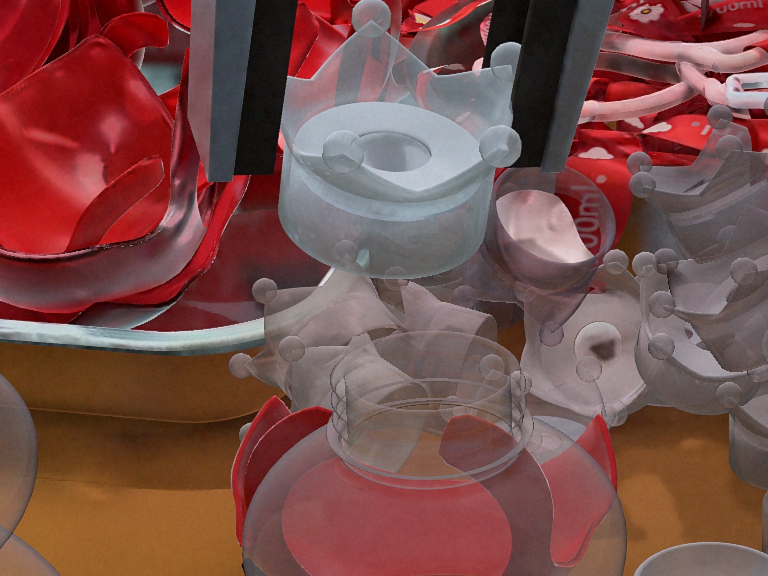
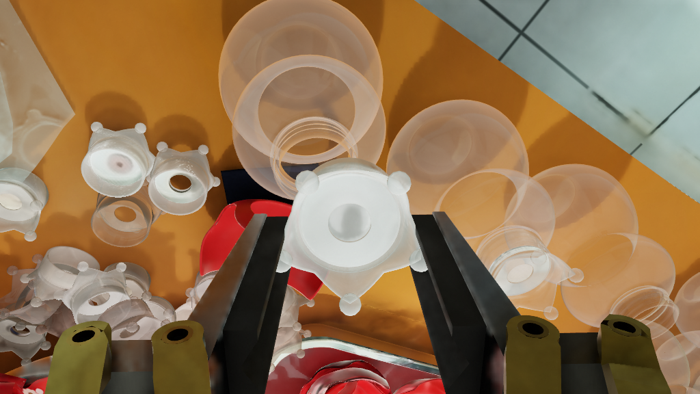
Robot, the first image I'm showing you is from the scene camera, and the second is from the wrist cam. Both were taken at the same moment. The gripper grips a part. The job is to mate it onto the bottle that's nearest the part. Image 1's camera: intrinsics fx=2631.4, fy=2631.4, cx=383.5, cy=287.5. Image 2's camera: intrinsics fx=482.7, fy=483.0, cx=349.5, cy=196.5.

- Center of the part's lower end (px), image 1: (382, 217)
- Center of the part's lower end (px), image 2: (347, 207)
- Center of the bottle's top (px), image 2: (317, 171)
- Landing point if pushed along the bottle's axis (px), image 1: (390, 388)
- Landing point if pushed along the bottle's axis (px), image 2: (336, 159)
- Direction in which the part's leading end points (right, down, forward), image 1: [-0.11, 0.79, 0.60]
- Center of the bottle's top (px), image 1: (425, 369)

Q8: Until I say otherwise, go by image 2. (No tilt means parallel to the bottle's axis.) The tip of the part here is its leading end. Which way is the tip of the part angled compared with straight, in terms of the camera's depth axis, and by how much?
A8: Away from the camera, 15°

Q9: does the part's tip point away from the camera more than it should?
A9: yes
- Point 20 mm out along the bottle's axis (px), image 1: (421, 275)
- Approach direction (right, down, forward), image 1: [0.04, 0.91, 0.42]

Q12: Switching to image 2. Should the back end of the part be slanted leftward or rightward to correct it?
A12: It should be slanted rightward.
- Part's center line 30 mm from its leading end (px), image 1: (399, 80)
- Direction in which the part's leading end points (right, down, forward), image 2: [-0.05, -0.35, 0.94]

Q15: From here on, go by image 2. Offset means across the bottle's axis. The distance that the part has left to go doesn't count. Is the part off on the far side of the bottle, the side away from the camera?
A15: No

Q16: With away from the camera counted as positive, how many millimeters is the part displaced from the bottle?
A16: -4 mm
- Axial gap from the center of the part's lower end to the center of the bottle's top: 36 mm
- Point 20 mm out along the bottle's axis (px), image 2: (321, 197)

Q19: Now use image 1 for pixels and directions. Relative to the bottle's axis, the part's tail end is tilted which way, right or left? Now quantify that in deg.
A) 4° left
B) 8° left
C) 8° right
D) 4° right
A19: C

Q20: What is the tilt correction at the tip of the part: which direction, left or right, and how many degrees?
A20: Right, 8°

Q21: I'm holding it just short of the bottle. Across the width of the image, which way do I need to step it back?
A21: To the right.

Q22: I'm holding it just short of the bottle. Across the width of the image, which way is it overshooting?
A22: To the left.
